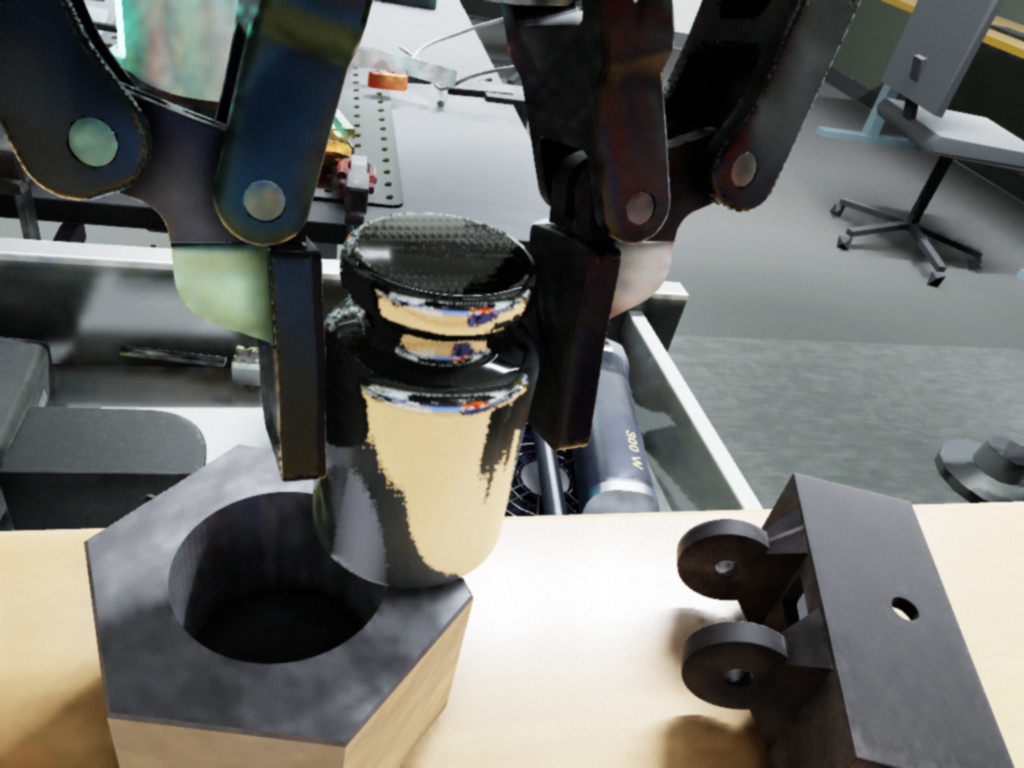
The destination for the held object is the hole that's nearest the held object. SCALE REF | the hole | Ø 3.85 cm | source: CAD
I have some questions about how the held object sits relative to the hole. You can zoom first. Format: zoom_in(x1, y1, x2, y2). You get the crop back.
zoom_in(60, 100, 690, 730)
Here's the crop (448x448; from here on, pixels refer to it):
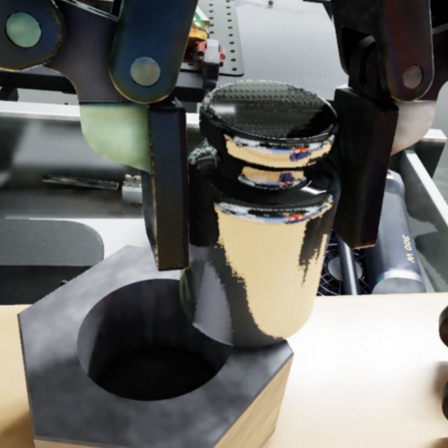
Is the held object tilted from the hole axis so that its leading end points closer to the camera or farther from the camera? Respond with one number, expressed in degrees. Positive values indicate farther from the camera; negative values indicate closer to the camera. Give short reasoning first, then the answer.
If it were straight, the held object would be seen about 42° from end-on
It's seen about 44° from end-on
Its upper end leans 44 - 42 = 2° farther from the camera, so its leading end points closer to the camera
=> -2
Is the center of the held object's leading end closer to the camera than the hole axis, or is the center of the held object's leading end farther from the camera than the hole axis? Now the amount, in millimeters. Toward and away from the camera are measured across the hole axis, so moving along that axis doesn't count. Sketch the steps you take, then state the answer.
Leading end at (247, 295), hole at (158, 333)
Gap along the axis ≈ 0.6 mm
Pushed straight in, it lands at (247, 297)
Its miss has a component of 39.8 px farther from the camera
Scale that way ≈ 2.88 px/mm
Offset = 39.8 / 2.88 = 13.8 mm
=> Farther, 13.8 mm
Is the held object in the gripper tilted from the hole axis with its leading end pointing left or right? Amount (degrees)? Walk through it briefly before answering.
Leading end at (247, 295)
50 mm back along its center line: (268, 144)
If it were straight, that would be at (270, 147)
The difference has a component of 2.2 px left
At about 4.34 px/mm, that's 2.2 / 4.34 = 0.5 mm
Its upper end leans asin(0.5 / 50) = 1° that way, so its leading end points right
=> Right, 1°
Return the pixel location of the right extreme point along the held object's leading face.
(312, 298)
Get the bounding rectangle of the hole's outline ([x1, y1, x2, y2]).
[76, 278, 233, 400]
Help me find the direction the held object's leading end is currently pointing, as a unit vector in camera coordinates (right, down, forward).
[-0.17, 0.80, 0.57]
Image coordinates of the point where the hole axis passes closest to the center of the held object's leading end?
(158, 331)
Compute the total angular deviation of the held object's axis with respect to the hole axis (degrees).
2°
